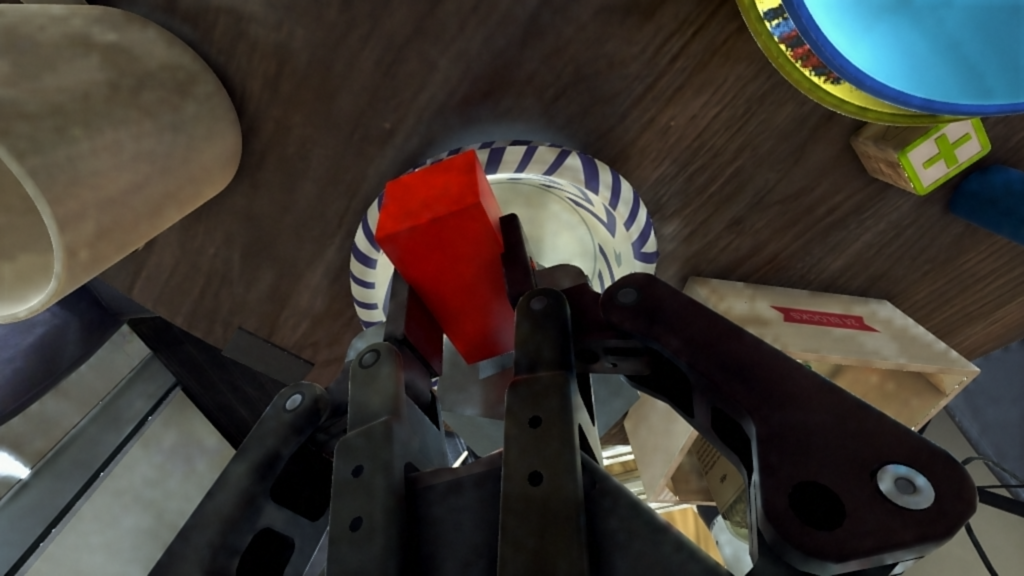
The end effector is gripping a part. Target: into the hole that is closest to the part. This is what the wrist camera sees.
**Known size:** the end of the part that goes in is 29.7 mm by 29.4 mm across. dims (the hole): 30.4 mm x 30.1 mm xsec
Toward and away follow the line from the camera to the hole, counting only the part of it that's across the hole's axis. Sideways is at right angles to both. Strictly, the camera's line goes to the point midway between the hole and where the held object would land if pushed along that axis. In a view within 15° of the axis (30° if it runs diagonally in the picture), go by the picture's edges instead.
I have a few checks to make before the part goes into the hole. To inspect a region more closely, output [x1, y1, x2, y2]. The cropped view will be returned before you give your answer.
[330, 130, 660, 460]
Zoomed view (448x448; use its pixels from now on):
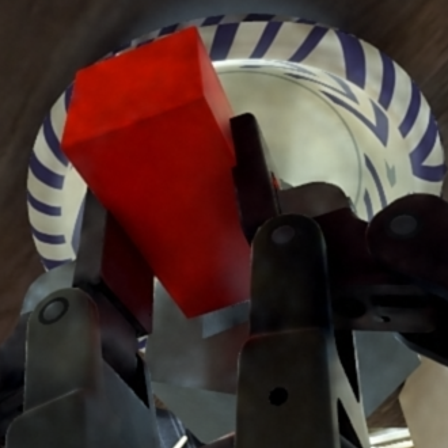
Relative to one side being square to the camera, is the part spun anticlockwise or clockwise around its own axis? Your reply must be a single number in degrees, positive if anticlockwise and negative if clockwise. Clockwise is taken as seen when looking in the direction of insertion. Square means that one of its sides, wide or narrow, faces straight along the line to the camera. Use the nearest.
-17
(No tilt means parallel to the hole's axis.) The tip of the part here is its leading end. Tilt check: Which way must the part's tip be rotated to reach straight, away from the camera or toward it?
The tip must be rotated 13° toward the camera.
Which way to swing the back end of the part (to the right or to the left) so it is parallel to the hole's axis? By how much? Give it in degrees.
left, 4 degrees
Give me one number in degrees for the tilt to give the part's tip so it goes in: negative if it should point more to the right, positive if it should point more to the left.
-4°
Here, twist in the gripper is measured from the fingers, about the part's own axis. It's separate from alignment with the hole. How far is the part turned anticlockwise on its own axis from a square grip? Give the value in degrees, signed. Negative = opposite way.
-1
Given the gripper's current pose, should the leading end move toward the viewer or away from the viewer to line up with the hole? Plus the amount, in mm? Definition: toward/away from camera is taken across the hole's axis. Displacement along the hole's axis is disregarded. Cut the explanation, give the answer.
away, 1.8 mm
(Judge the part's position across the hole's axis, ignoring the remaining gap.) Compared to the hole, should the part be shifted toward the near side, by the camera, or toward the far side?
Toward the far side, 1.8 mm.
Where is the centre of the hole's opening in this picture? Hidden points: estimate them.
(249, 281)
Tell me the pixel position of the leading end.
(234, 262)
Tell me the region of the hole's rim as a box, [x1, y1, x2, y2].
[201, 230, 303, 339]
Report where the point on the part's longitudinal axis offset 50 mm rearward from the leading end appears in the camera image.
(153, 120)
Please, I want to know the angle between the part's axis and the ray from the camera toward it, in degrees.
44 degrees
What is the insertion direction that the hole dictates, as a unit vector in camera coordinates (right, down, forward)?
[0.47, 0.73, 0.50]
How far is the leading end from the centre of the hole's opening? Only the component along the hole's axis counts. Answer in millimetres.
9.4 mm
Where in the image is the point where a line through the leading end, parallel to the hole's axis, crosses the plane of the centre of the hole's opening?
(250, 285)
